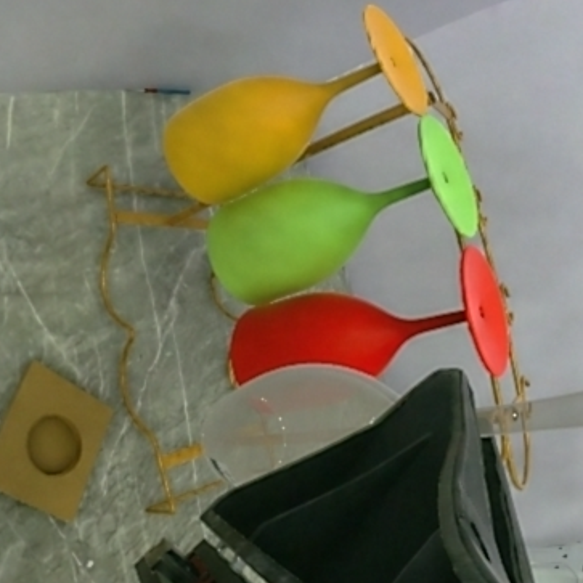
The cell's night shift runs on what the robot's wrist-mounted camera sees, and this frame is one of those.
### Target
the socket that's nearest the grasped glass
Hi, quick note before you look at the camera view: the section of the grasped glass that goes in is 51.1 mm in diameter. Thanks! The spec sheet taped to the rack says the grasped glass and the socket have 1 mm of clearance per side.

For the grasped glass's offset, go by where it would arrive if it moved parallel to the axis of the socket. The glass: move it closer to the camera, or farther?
Closer
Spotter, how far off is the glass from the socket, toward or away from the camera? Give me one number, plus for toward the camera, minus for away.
-14.2 mm
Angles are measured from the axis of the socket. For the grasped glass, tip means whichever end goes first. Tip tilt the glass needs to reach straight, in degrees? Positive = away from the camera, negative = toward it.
-18°
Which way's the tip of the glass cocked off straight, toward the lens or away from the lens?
Away
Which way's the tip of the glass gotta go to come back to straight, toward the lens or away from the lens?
Toward
